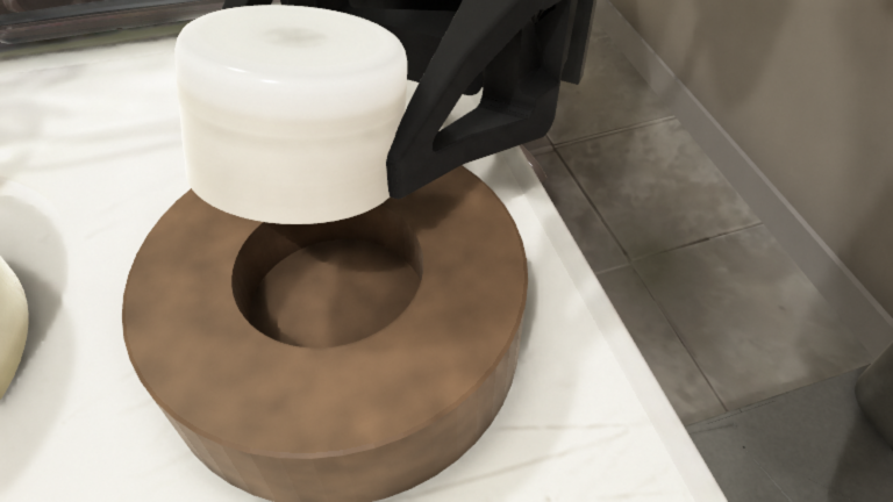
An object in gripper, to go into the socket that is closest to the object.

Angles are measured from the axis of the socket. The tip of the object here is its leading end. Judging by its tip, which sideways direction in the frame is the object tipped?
Left
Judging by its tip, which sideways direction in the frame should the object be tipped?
Right
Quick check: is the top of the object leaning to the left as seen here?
No.
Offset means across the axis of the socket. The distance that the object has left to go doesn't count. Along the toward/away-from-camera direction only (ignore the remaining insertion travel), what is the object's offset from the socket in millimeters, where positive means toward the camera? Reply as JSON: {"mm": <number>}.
{"mm": -7.0}
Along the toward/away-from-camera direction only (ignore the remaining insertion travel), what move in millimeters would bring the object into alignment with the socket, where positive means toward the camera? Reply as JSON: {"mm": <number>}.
{"mm": 7.0}
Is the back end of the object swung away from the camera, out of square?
Yes
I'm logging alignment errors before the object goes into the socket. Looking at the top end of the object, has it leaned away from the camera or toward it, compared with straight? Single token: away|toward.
away
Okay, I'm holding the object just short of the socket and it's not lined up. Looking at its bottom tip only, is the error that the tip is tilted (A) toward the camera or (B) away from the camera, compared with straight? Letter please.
A
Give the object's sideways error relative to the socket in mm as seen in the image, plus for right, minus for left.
-2.3 mm
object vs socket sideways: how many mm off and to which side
2.3 mm, left
